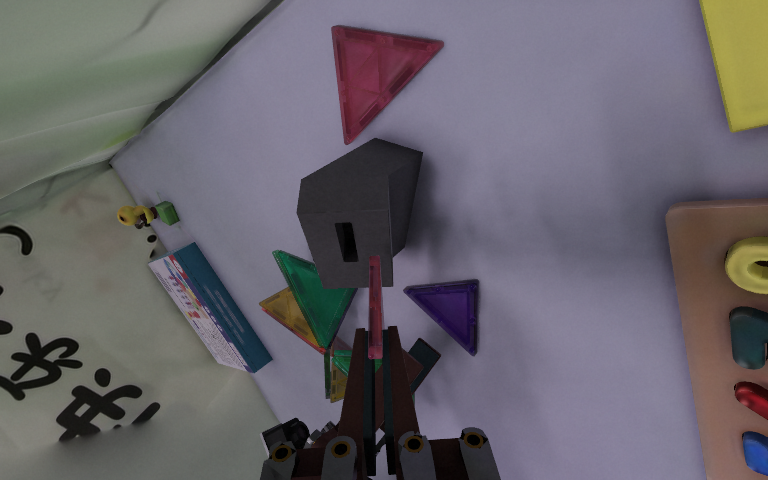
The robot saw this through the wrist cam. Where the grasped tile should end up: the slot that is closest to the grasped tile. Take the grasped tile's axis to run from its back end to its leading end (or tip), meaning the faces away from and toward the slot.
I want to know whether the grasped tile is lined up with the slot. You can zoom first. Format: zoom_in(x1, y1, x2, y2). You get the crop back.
zoom_in(230, 190, 480, 440)
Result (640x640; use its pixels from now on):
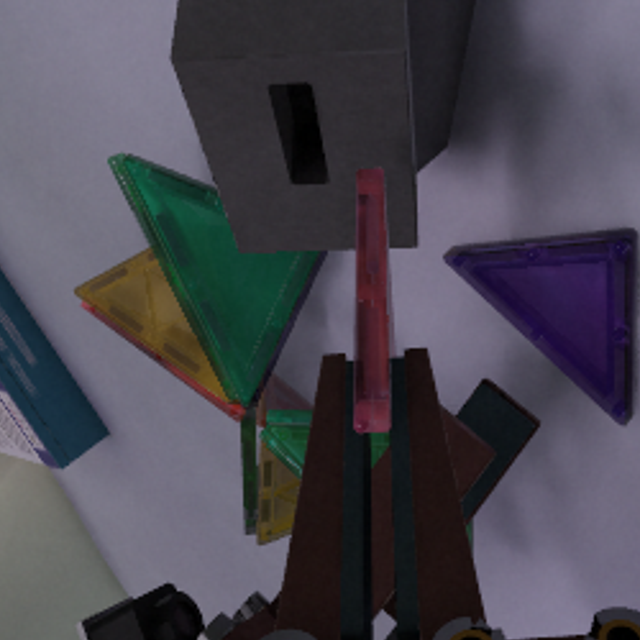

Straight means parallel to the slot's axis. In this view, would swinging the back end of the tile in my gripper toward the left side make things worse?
No

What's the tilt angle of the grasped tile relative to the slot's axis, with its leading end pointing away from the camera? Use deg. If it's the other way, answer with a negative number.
-22

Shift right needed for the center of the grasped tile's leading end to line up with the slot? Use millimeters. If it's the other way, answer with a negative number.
-15.5

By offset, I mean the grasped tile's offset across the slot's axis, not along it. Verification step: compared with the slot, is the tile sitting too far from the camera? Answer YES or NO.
NO
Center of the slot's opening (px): (300, 137)
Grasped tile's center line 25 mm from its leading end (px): (375, 284)
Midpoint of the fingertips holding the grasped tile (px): (379, 407)
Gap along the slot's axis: 9.8 mm
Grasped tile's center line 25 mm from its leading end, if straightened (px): (369, 271)
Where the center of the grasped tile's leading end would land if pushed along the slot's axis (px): (370, 131)
